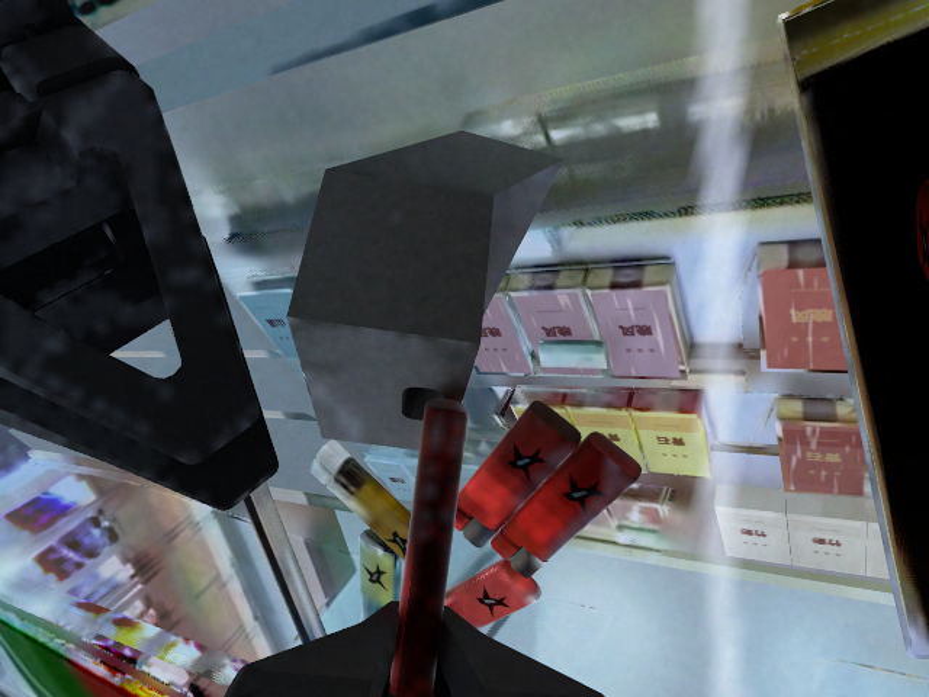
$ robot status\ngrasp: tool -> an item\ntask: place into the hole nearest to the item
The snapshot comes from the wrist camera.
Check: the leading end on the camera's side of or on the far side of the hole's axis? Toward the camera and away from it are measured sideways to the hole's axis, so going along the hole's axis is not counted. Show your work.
Leading end at (446, 403), hole at (422, 405)
Gap along the axis ≈ 5.1 mm
Pushed straight in, it lands at (449, 383)
Its miss has a component of 24.5 px towards the camera
Scale that way ≈ 1.49 px/mm
Offset = 24.5 / 1.49 = 16.4 mm
Answer: Camera's side
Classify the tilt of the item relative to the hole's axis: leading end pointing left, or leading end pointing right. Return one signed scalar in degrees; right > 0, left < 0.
0
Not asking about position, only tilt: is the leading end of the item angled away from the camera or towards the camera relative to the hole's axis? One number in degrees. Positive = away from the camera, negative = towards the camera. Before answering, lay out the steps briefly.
If it were straight, the item would be seen about 68° from end-on
It's seen about 96° from end-on
Its rear end leans 96 - 68 = 28° away from the camera, so its leading end points towards the camera
Answer: -28
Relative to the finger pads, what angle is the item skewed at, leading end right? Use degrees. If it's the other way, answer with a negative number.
1
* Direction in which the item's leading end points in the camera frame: [0.13, -0.99, -0.01]
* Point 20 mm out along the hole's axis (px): (412, 478)
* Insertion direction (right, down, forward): [0.09, -0.89, 0.45]
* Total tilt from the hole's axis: 27°
